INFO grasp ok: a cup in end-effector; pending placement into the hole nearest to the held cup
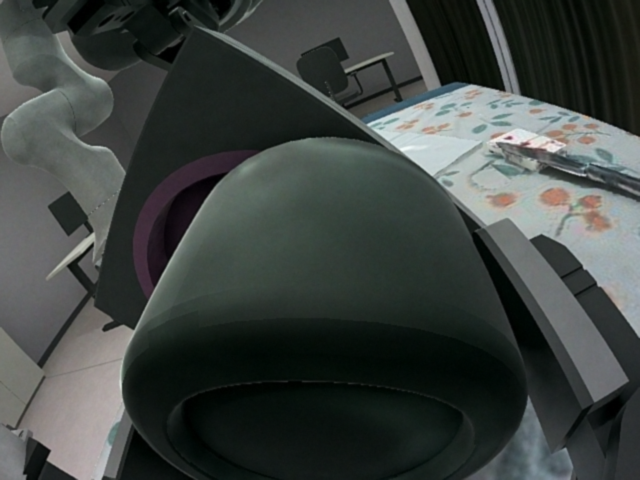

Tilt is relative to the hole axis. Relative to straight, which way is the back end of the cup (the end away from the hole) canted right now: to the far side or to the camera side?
Camera side
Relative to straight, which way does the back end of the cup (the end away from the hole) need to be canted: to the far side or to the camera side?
Far side
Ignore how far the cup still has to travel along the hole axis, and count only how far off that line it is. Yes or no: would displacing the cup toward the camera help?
No
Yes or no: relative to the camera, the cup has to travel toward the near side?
No
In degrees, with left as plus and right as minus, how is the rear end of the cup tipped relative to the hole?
+3°
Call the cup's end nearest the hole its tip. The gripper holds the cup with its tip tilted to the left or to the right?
The tip is tilted to the right.
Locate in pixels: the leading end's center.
(328,285)
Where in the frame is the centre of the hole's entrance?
(257,287)
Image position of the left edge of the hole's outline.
(148,270)
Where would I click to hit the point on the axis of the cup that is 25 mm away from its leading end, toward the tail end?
(325,355)
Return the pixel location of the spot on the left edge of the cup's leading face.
(190,262)
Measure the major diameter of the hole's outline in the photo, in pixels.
236
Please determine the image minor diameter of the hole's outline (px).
187
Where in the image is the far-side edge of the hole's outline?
(255,360)
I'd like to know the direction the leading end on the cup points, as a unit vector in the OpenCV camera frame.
[0.05, -0.46, 0.89]
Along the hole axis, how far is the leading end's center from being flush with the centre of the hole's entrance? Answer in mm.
13.6 mm
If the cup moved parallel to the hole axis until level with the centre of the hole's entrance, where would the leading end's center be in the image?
(327,257)
